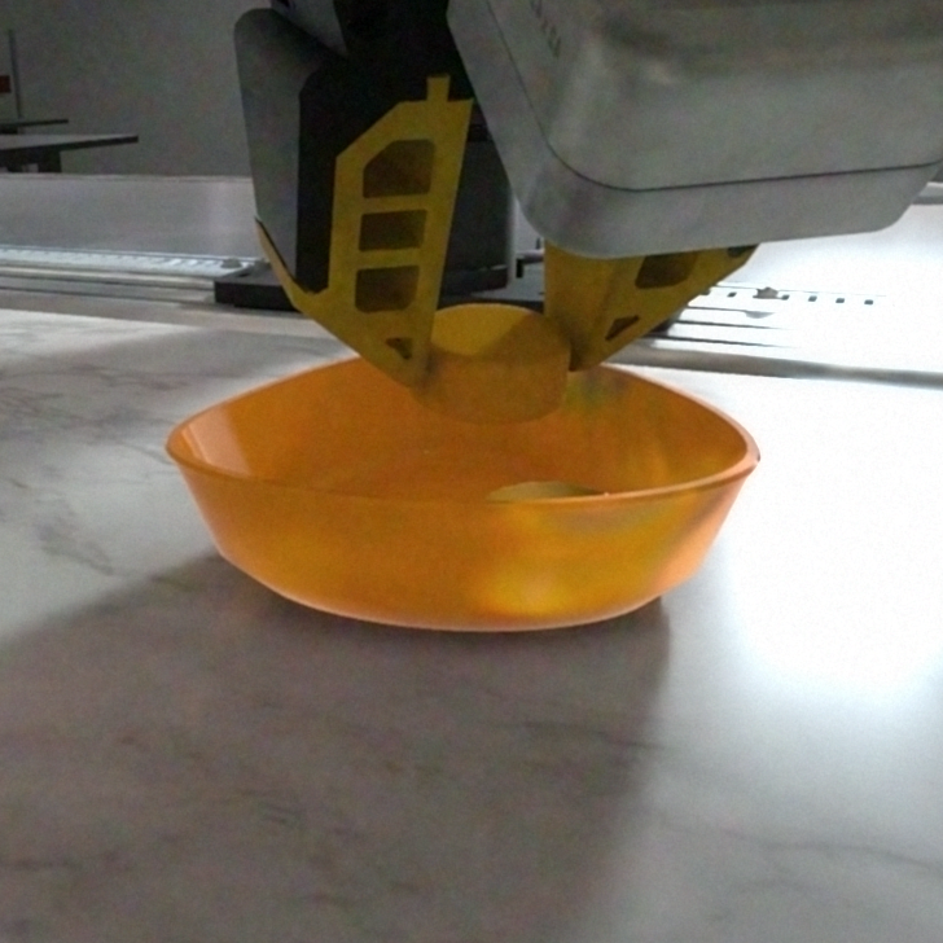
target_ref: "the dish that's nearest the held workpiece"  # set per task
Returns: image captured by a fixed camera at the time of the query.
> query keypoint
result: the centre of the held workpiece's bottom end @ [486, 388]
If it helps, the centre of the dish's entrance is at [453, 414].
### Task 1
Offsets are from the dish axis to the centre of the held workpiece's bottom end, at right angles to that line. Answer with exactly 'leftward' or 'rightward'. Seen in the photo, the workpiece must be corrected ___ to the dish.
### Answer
leftward
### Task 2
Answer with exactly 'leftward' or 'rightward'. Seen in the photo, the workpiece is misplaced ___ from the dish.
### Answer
rightward
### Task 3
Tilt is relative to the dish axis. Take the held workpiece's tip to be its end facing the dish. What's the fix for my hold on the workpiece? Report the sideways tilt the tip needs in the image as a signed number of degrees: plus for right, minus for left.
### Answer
2°
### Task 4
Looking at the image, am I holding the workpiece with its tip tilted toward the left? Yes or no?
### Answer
Yes
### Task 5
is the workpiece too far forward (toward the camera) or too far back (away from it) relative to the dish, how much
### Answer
too far forward, 4.2 mm
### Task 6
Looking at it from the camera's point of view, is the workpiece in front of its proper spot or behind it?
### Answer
front
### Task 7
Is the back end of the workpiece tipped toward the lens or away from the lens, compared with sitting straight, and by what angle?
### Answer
Toward the lens, 10°
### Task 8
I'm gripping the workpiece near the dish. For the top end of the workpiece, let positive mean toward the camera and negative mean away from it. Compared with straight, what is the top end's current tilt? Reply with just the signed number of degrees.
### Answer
10
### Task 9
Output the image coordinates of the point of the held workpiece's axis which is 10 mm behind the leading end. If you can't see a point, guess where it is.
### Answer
[490, 341]
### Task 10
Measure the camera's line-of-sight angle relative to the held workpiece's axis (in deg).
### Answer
64 degrees
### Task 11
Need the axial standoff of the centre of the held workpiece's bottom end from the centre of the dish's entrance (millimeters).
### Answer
6.5 mm
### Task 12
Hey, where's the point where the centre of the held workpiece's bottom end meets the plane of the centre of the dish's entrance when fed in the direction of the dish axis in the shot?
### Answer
[484, 420]
